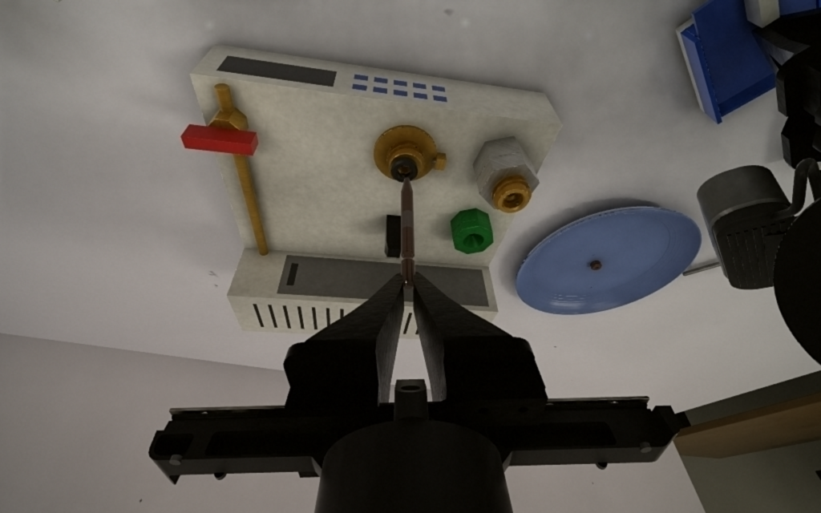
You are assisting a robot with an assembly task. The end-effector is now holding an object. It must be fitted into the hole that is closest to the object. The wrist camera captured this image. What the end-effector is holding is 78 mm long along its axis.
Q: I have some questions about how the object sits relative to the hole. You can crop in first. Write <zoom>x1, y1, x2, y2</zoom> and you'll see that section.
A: <zoom>360, 130, 460, 230</zoom>
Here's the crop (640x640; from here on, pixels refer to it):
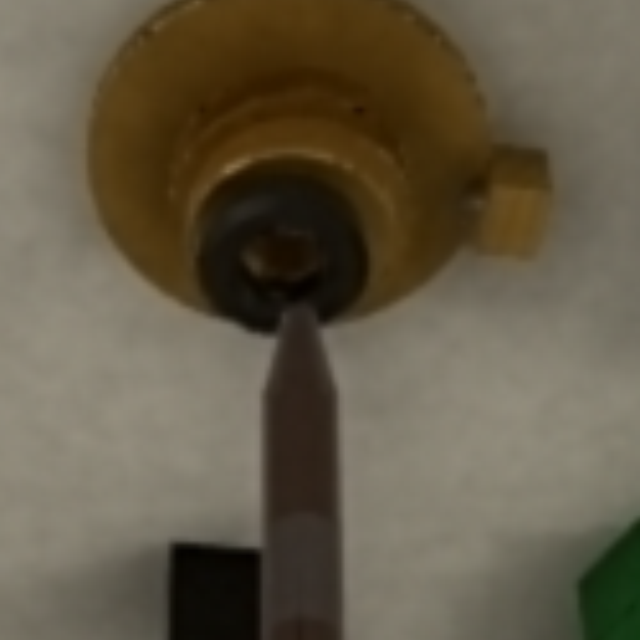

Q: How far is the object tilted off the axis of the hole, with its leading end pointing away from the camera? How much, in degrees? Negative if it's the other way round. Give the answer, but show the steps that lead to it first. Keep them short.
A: Leading end at (299, 316)
30 mm back along its center line: (302, 551)
If it were straight, that would be at (305, 519)
The difference has a component of 35.3 px away from the camera
At about 7.84 px/mm, that's 35.3 / 7.84 = 4.5 mm
Its rear end leans asin(4.5 / 30) = 9° that way, so its leading end points towards the camera
So: -9

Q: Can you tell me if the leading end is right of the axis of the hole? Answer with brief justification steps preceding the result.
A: Leading end at (299, 316), hole at (283, 274)
Gap along the axis ≈ 6.5 mm
Pushed straight in, it lands at (298, 276)
Its miss has a component of 14.8 px right
Scale that way ≈ 9.69 px/mm
Offset = 14.8 / 9.69 = 1.5 mm
So: yes

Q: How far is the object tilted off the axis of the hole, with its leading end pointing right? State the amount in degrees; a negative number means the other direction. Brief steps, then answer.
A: Leading end at (299, 316)
30 mm back along its center line: (302, 551)
If it were straight, that would be at (305, 519)
The difference has a component of 3.8 px left
At about 10.68 px/mm, that's 3.8 / 10.68 = 0.4 mm
Its rear end leans asin(0.4 / 30) = 1° that way, so its leading end points right
So: 1

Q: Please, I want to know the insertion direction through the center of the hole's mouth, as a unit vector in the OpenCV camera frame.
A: [-0.03, -0.77, 0.64]

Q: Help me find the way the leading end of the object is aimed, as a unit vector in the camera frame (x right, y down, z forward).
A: [-0.01, -0.86, 0.52]

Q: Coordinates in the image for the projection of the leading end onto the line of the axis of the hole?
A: (284, 314)

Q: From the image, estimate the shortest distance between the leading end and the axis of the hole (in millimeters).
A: 1.6
